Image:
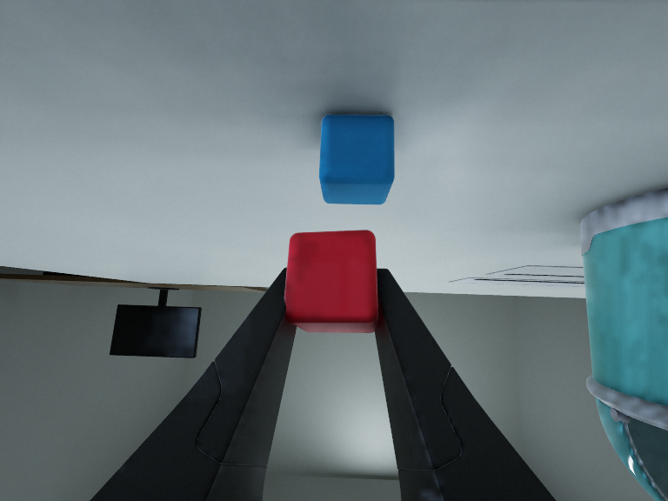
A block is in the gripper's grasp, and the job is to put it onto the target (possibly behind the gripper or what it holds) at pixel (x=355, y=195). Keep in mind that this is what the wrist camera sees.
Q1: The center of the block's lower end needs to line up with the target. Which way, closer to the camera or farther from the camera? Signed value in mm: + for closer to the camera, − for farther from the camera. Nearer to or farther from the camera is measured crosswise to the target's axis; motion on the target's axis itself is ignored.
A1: -13.7
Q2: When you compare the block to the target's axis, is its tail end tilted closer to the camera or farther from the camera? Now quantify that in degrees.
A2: 11.6° closer
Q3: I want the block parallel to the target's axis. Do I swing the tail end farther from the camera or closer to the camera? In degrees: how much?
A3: 11.6° farther
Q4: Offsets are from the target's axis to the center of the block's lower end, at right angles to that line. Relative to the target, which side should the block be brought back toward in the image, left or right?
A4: Right
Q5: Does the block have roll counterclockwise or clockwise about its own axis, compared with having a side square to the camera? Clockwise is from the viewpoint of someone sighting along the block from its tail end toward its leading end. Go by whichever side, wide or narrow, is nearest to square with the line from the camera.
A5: Counterclockwise
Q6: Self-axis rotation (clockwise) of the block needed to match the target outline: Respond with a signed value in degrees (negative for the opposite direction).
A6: 6.7
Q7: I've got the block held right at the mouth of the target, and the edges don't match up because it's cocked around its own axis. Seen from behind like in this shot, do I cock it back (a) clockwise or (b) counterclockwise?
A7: a
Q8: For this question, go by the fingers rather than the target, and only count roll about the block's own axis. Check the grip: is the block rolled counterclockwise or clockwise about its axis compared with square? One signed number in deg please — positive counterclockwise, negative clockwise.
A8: 6.9
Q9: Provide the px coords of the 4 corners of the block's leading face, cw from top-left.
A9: (289, 230), (374, 226), (375, 258), (309, 260)
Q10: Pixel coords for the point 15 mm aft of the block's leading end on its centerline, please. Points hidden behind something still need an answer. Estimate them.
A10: (335, 291)
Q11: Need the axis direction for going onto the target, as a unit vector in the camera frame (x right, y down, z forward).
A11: [0.03, -0.98, 0.18]
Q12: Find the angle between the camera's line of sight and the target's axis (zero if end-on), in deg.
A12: 68.7
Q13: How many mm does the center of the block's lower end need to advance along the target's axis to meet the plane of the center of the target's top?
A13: 22.9 mm
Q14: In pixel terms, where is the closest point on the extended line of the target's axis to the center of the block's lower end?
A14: (353, 253)
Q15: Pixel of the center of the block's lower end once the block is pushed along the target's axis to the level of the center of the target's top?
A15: (339, 179)
